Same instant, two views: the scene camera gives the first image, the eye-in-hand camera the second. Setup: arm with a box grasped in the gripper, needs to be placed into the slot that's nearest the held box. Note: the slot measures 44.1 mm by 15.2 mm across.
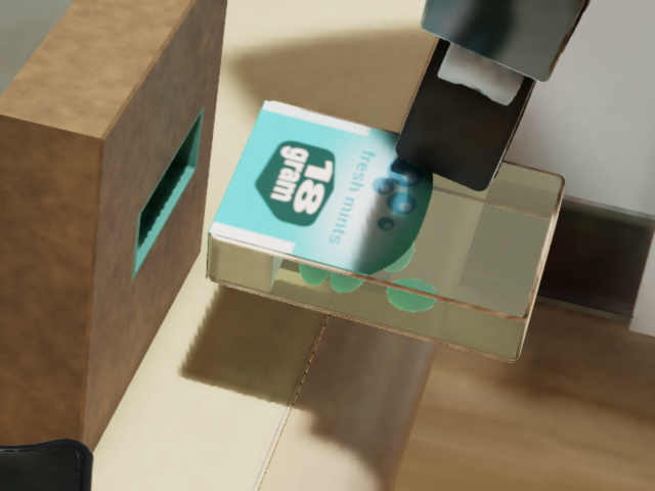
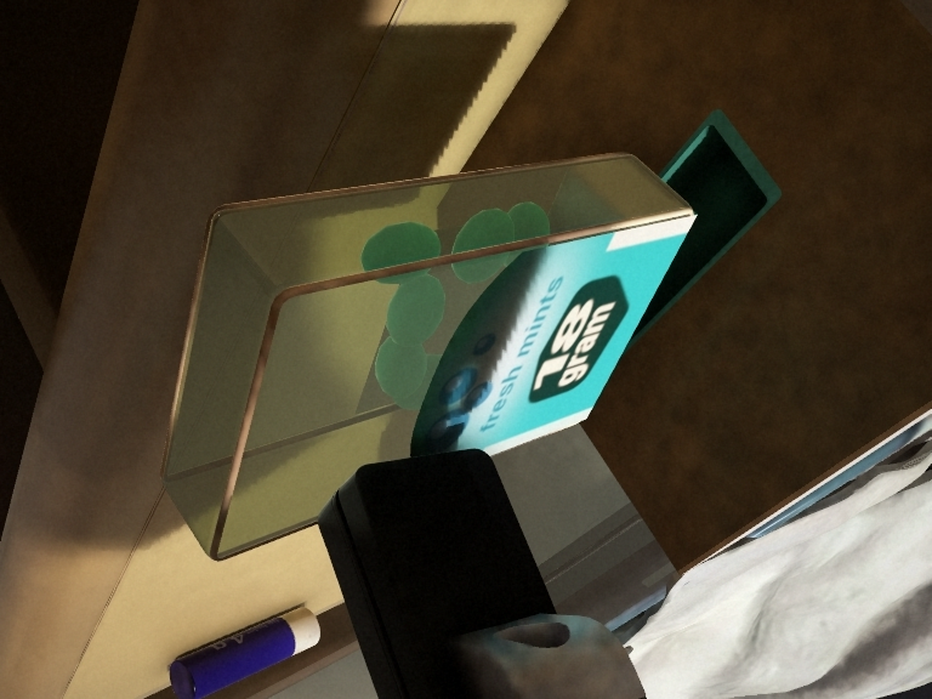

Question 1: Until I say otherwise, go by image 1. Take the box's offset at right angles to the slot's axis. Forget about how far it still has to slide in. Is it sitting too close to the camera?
Yes
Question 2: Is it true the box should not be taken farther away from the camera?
No
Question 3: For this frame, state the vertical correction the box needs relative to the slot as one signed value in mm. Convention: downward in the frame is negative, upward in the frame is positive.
-4.1 mm
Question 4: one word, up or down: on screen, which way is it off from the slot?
up
